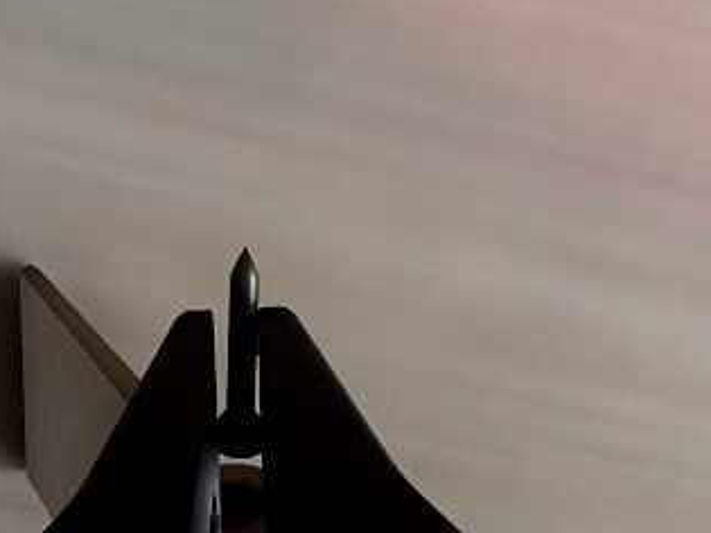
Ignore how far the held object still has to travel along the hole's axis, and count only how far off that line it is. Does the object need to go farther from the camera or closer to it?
Farther from the camera, by 2 mm.
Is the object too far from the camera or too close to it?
Too close to the camera, by 2 mm.
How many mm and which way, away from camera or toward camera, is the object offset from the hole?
2 mm toward the camera.
